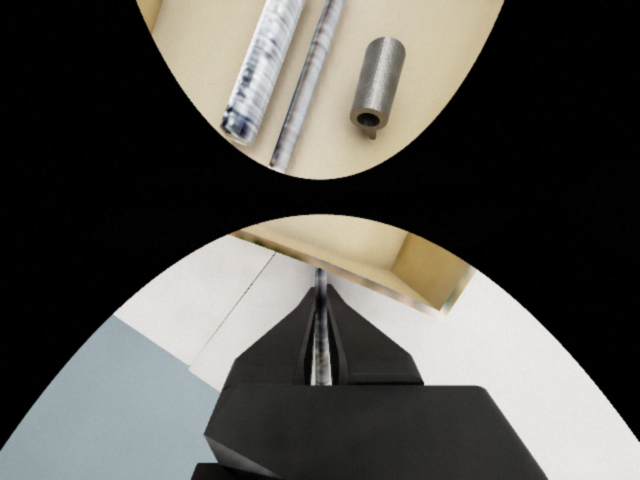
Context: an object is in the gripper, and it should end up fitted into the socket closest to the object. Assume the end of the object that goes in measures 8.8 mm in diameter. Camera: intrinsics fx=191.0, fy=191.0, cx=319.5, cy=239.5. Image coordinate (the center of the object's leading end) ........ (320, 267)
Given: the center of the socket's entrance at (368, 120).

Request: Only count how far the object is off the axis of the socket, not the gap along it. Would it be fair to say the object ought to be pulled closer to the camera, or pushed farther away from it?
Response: pulled
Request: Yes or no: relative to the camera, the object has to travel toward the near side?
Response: Yes
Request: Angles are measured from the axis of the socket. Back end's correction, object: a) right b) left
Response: b
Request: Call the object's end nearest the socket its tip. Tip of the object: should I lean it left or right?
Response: Right.
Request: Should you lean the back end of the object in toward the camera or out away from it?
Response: away
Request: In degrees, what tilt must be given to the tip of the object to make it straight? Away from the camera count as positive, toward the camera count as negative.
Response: -3°
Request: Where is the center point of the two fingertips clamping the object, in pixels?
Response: (321, 293)
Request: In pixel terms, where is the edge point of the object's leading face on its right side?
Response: (326, 267)
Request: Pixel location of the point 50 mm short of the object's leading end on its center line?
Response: (321, 340)
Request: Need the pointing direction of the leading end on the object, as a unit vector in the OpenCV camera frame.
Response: [-0.02, -1.00, -0.02]
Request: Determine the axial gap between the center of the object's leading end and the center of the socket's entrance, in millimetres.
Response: 95.9 mm
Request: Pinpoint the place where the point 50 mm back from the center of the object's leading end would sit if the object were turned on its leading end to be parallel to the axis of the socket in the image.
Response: (303, 334)
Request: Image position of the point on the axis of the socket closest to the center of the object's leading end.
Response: (328, 272)
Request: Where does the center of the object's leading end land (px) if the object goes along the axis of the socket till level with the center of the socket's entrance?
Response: (357, 124)
